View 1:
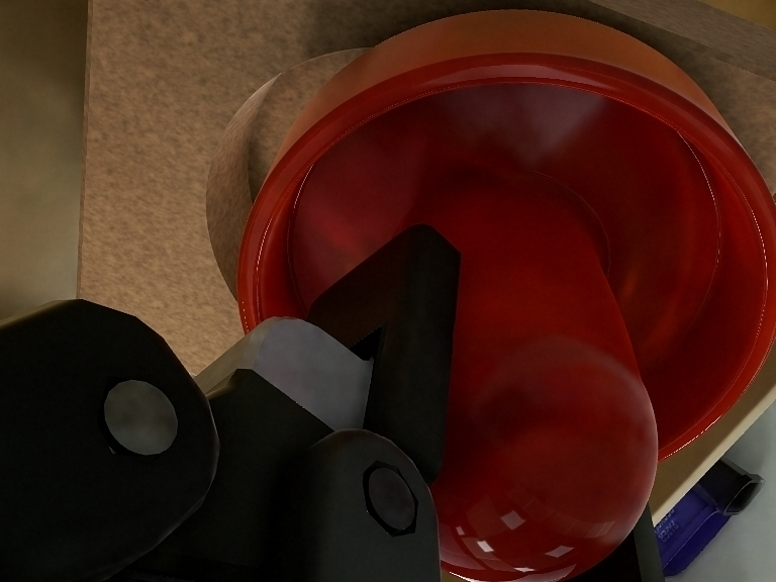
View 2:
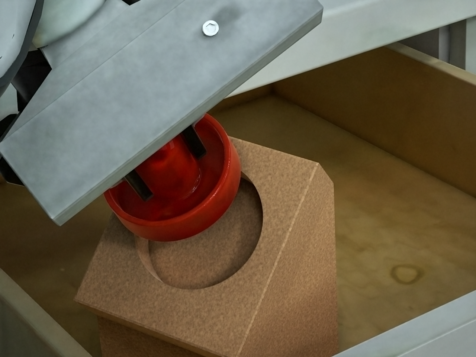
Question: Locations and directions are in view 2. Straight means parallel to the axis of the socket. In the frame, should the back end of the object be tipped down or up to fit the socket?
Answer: down
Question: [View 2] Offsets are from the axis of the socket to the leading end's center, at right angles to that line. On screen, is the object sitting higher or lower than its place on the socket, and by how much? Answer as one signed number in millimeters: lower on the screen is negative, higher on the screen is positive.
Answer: +20.9 mm
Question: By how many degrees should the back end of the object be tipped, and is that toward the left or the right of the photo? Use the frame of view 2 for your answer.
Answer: 2°, toward the left.
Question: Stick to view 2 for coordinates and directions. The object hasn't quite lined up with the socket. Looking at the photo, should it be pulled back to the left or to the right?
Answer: It should be pulled back to the right.
